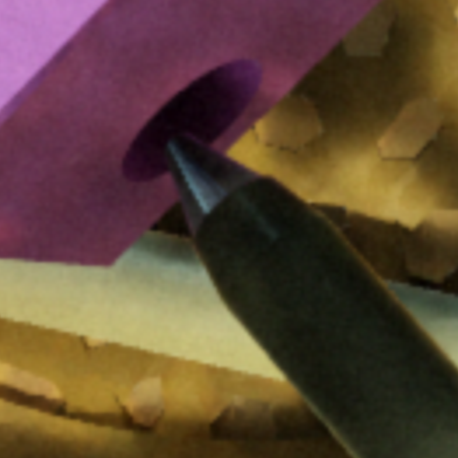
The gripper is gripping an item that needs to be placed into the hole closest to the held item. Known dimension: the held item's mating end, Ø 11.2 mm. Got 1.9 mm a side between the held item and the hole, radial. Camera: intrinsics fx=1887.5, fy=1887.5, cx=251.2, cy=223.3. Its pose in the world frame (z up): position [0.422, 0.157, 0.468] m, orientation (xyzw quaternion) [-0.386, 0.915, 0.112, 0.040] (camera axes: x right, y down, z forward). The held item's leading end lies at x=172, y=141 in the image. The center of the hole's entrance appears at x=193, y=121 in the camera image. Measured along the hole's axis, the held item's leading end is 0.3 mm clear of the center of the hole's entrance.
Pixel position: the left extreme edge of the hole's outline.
x=125, y=178

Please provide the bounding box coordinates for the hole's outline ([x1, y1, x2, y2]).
[122, 58, 262, 182]

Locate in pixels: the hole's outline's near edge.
x=173, y=96

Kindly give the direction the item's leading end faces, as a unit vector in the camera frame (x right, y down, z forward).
[-0.62, -0.73, 0.29]

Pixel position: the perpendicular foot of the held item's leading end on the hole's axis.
x=195, y=123

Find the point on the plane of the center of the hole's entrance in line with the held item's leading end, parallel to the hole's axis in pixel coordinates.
x=170, y=138

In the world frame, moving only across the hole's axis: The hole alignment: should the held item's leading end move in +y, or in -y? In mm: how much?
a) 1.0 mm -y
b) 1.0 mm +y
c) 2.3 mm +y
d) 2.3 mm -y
d

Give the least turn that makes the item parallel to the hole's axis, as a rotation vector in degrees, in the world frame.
[0, 0, 0]

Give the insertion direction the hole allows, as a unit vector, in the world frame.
[0.95, 0.00, -0.30]

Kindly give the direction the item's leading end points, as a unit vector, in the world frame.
[0.95, 0.01, -0.30]

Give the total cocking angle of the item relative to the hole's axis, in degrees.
0°

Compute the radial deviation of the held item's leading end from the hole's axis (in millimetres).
2.4 mm
